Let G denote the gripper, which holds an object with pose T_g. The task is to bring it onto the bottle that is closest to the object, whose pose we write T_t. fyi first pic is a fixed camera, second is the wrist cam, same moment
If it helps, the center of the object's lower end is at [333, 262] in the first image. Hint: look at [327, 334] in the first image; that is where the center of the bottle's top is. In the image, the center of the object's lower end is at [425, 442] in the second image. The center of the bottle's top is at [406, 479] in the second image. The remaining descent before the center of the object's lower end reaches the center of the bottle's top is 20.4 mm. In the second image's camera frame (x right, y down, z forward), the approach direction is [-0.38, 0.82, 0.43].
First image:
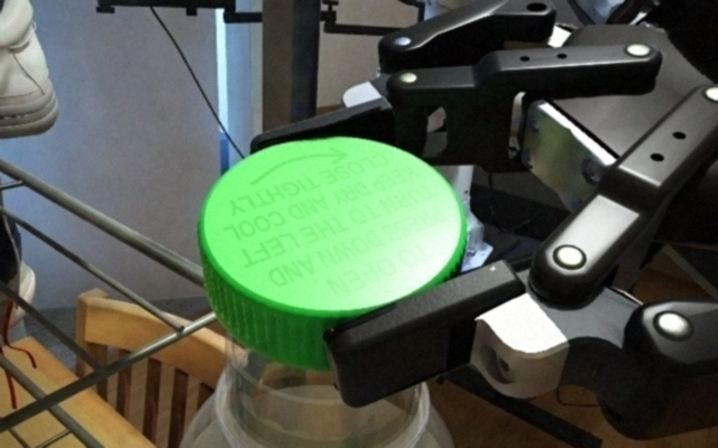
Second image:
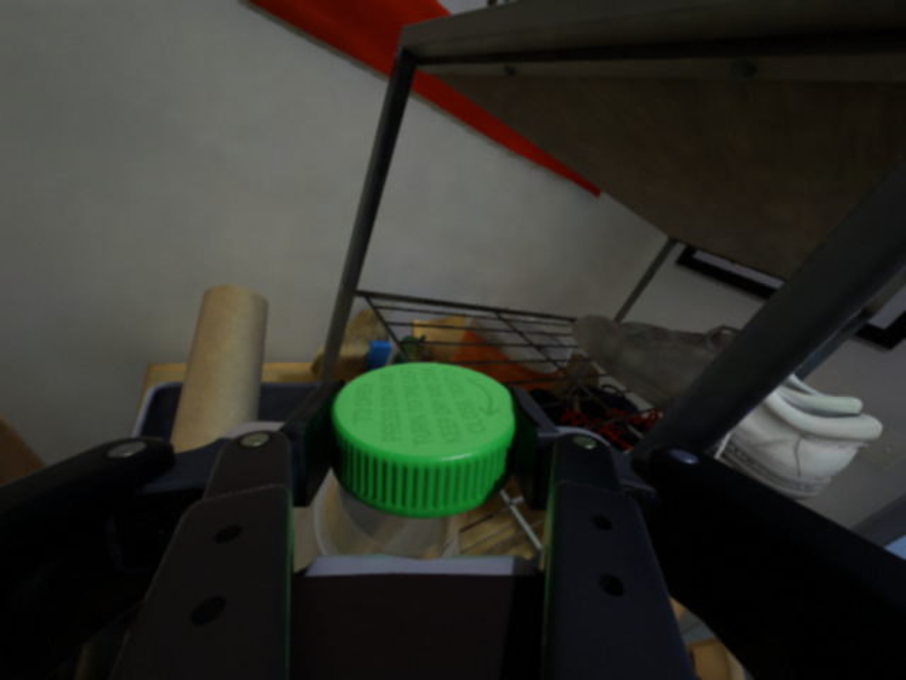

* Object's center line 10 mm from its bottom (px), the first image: [333, 231]
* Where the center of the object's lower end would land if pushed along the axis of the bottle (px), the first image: [329, 334]
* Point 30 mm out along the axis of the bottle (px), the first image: [333, 225]
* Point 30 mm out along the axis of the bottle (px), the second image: [435, 420]
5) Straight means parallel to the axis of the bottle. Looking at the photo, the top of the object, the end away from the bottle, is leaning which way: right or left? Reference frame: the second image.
left
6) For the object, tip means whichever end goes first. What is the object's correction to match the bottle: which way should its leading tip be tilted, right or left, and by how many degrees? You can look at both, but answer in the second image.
Left, 20 degrees
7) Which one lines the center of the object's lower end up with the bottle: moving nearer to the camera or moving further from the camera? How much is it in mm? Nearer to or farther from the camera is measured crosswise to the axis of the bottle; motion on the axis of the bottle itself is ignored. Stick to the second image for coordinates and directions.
0 mm
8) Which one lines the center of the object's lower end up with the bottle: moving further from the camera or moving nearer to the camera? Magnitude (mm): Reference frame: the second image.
0 mm
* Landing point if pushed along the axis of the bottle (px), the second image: [406, 480]
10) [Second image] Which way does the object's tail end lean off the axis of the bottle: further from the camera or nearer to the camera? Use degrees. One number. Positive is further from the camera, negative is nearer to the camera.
3
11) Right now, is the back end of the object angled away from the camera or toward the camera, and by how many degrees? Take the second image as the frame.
Away from the camera, 3 degrees
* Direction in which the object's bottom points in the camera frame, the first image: [-0.04, 0.73, 0.69]
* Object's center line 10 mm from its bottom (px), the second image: [427, 416]
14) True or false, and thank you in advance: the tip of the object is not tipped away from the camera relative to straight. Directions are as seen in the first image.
False
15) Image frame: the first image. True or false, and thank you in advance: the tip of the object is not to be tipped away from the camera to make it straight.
True
